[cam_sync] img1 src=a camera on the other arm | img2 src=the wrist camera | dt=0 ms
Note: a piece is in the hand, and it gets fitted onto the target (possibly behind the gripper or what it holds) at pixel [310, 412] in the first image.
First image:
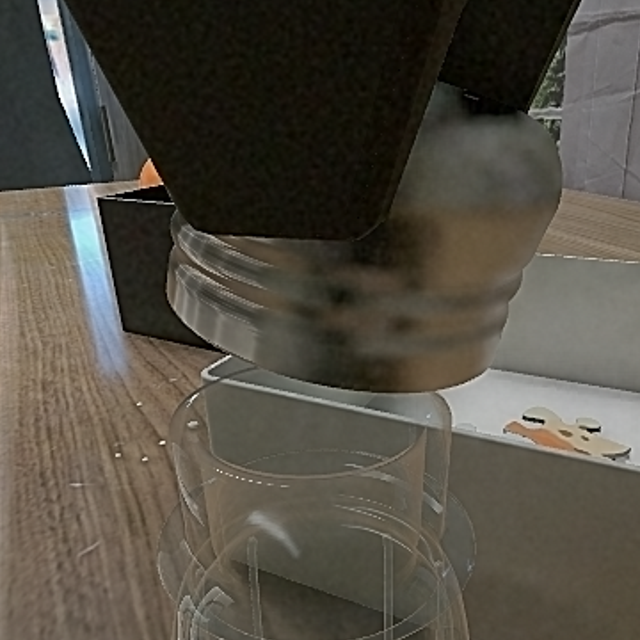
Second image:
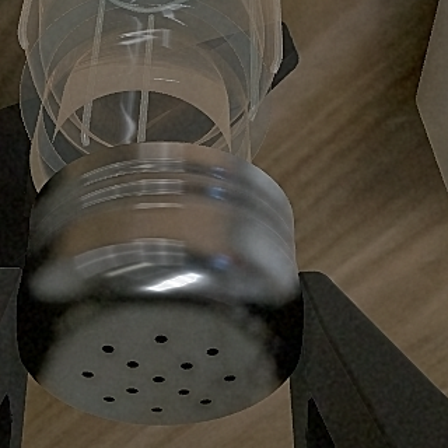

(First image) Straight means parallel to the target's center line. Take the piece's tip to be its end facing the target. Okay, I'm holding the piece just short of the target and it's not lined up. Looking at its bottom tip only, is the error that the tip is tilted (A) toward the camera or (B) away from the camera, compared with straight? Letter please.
B

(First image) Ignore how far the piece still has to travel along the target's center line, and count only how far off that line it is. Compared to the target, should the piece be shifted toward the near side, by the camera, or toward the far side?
Toward the near side, 2 mm.

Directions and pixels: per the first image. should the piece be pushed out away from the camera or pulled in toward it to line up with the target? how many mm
pulled in toward the camera, 2 mm

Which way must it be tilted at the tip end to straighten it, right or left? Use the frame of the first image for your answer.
right

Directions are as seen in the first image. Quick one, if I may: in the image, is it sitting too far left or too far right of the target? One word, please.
right

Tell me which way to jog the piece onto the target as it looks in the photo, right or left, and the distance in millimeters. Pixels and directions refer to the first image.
Left, 3 millimeters
